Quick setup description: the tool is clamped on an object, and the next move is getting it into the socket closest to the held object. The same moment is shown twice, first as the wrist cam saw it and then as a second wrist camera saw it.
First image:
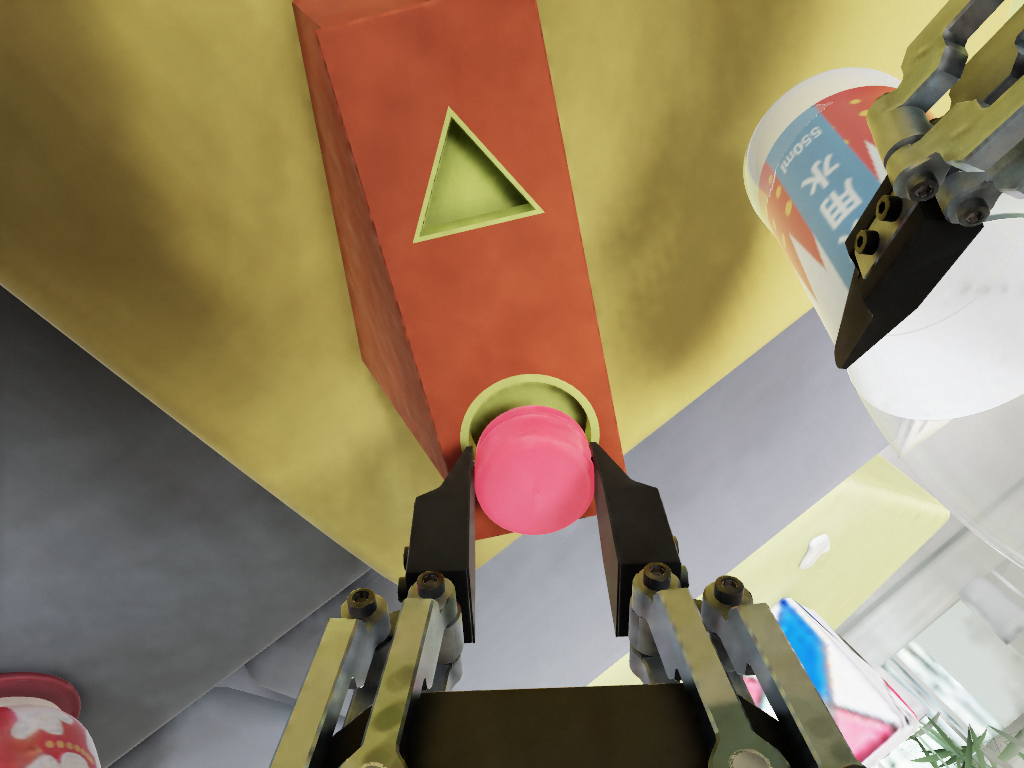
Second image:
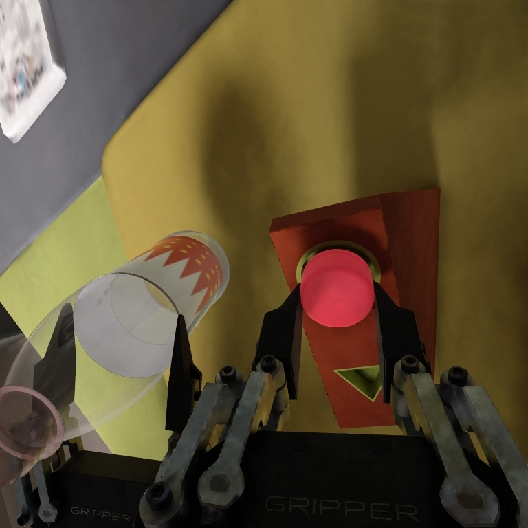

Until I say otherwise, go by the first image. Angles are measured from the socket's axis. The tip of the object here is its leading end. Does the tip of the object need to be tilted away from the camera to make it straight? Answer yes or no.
yes
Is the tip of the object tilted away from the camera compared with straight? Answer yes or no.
no
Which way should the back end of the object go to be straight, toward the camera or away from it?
Toward the camera, by 4°.
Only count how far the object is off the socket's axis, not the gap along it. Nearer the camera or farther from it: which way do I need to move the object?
Nearer the camera.
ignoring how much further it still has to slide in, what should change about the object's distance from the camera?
make it closer
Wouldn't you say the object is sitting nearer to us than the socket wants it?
No
